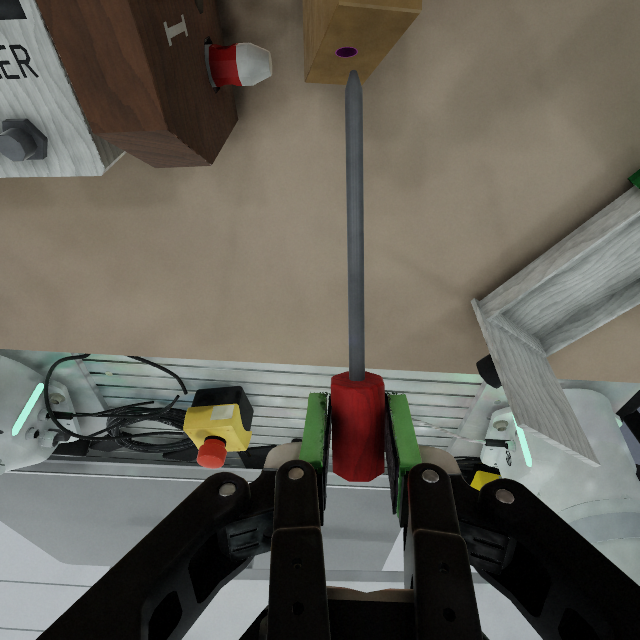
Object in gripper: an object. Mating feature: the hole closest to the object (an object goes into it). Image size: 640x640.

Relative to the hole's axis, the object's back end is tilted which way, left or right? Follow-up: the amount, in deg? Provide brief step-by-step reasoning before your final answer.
Leading end at (353, 70)
50 mm back along its center line: (355, 226)
If it were straight, that would be at (353, 226)
The difference has a component of 1.5 px right
At about 2.83 px/mm, that's 1.5 / 2.83 = 0.5 mm
Its back end leans asin(0.5 / 50) = 1° that way, so its leading end points left
=> 1 deg right
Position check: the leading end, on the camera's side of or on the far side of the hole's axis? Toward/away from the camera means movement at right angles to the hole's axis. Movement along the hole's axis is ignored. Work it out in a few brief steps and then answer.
Leading end at (353, 70), hole at (346, 52)
Gap along the axis ≈ 6.3 mm
Pushed straight in, it lands at (353, 49)
Its miss has a component of 2.4 px towards the camera
Scale that way ≈ 1.43 px/mm
Offset = 2.4 / 1.43 = 1.7 mm
=> Camera's side
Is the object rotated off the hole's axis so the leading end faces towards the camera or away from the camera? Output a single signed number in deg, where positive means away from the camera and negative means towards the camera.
1
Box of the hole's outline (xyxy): [336, 47, 356, 57]
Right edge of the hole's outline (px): (356, 51)
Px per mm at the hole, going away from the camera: 1.4
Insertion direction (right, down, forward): [-0.02, -0.98, -0.20]
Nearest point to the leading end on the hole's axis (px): (346, 73)
